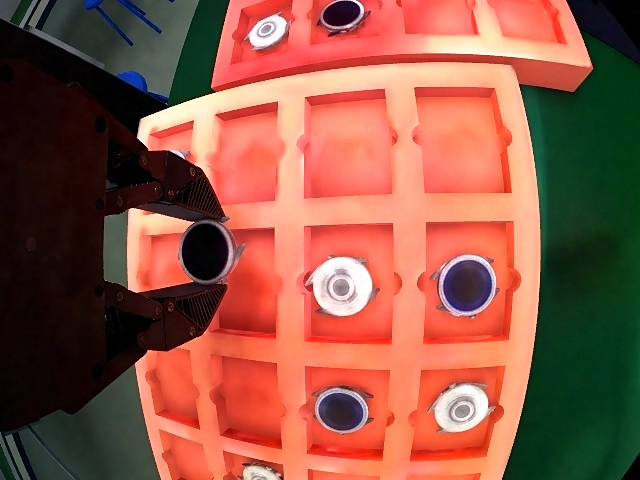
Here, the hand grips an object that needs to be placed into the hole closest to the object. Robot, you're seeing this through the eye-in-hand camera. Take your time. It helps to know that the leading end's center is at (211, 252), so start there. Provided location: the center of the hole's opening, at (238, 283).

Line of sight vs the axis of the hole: 31 degrees
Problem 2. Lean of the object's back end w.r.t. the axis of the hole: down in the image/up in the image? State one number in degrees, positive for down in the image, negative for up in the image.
0
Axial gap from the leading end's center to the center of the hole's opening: 29 mm
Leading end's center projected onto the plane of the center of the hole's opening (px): (234, 251)
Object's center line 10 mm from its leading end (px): (203, 251)
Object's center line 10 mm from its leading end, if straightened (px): (202, 252)
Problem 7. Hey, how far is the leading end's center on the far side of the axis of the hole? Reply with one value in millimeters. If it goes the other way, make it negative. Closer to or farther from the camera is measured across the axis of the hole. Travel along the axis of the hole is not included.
+1
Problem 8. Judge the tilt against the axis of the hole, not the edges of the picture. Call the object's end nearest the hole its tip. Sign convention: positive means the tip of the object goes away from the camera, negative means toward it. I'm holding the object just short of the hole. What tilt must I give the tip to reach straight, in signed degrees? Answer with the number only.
-6
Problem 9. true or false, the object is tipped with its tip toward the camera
false
